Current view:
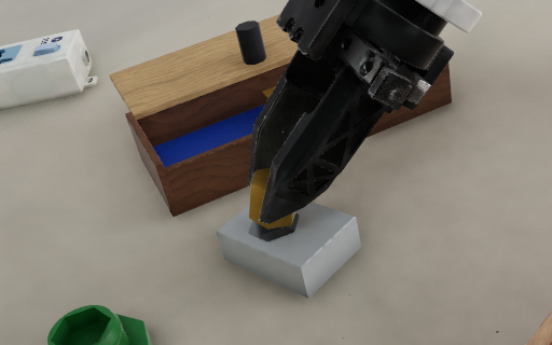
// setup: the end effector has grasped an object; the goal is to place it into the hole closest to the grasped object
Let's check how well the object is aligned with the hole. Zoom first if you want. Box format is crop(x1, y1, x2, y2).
crop(210, 160, 320, 270)
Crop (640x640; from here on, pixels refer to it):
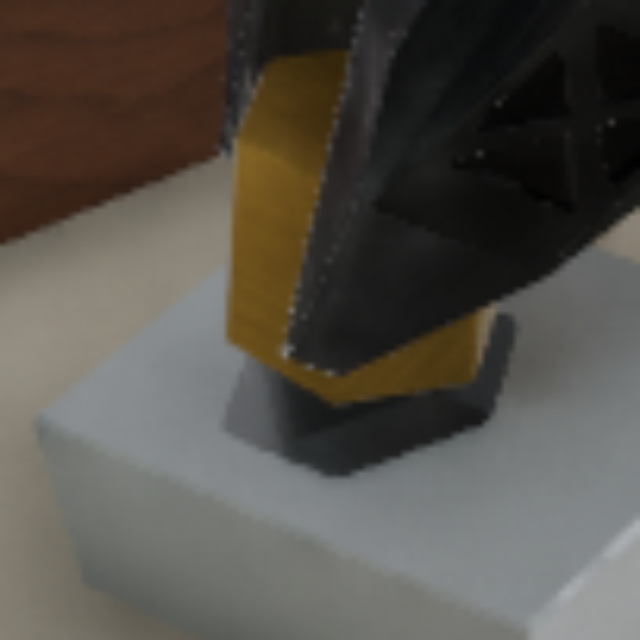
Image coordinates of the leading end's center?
[362, 326]
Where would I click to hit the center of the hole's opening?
[370, 375]
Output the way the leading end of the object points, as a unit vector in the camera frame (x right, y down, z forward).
[-0.06, 0.84, 0.54]
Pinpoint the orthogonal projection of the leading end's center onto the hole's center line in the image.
[358, 327]
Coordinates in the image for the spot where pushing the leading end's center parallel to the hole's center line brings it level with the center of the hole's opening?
[374, 374]
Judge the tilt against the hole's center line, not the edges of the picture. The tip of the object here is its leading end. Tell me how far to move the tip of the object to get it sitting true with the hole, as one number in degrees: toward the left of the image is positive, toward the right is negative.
-15°
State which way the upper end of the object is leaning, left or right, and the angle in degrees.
Right, 15 degrees
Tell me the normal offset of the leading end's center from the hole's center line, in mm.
0.3
